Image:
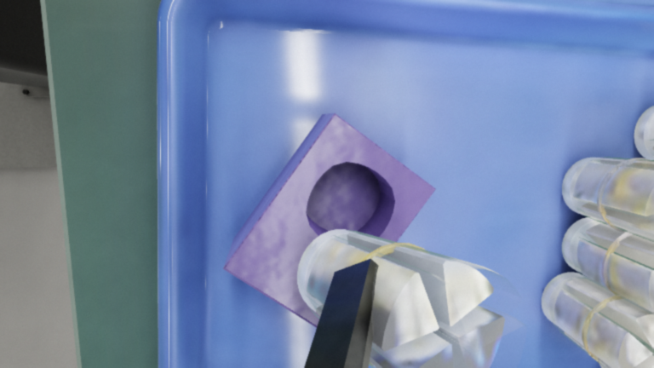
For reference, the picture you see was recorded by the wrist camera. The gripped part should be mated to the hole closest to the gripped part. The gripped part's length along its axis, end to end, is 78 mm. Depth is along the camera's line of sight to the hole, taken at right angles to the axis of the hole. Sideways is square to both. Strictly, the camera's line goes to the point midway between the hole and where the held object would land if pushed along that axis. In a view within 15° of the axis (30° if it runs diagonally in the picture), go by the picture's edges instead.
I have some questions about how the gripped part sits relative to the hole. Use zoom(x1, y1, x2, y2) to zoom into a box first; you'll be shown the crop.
zoom(190, 38, 520, 368)
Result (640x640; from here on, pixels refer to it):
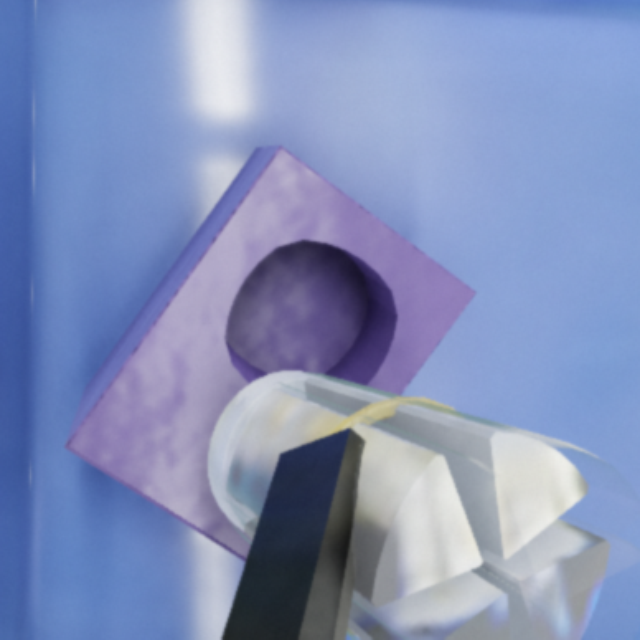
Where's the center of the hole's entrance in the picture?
(312, 327)
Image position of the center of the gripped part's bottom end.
(282, 451)
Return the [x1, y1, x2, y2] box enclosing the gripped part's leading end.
[205, 369, 352, 533]
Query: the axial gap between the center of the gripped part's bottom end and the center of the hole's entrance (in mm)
21.8
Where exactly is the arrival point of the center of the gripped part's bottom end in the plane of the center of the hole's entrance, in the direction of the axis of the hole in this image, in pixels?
(269, 420)
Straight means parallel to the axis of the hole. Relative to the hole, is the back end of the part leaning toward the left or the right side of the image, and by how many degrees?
Toward the right side, 19 degrees
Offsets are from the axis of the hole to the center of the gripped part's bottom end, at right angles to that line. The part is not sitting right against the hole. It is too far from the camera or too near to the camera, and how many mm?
Too far from the camera, by 15.2 mm.
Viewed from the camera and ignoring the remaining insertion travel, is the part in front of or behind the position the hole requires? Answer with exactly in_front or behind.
behind
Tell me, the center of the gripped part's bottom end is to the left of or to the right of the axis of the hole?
left
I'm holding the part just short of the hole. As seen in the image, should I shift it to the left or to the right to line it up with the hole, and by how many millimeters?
To the right, 20.2 mm
